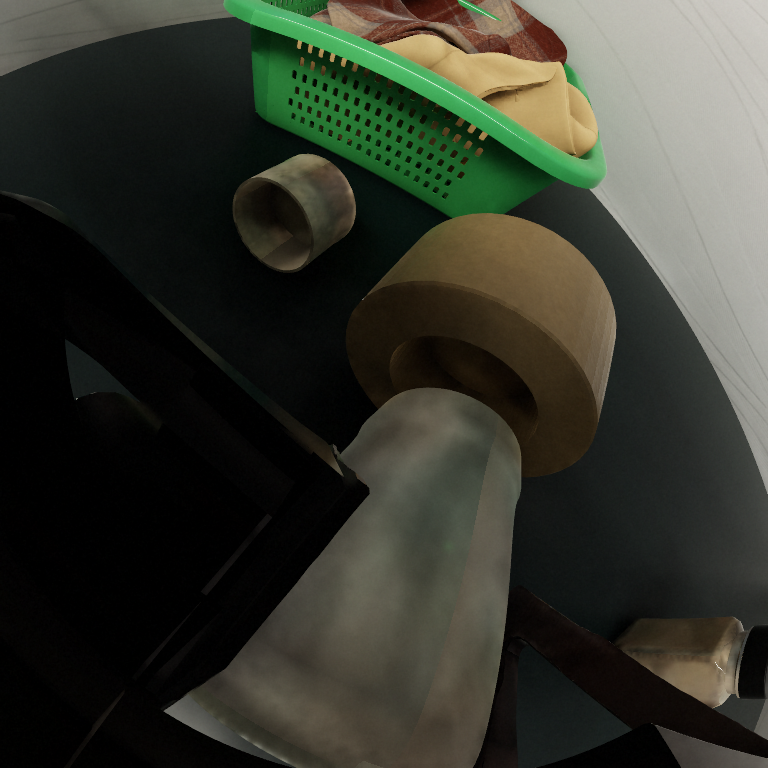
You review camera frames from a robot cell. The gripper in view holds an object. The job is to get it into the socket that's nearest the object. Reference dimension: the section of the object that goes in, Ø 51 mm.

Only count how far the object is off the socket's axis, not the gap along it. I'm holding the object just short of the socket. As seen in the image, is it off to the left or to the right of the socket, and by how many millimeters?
To the right, 4 mm
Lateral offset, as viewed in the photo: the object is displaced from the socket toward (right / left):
Right
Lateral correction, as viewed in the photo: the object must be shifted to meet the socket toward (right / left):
Left
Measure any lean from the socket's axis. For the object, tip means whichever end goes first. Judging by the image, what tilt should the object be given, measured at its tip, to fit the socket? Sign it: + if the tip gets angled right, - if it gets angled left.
4°
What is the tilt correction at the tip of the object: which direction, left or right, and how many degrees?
Right, 4°
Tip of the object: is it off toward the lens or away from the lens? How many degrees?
Away from the lens, 15°
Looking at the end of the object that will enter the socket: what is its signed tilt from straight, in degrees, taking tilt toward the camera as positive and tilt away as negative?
-15°
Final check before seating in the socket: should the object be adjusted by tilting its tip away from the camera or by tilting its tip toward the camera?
It should be adjusted by tilting its tip 15° toward the camera.
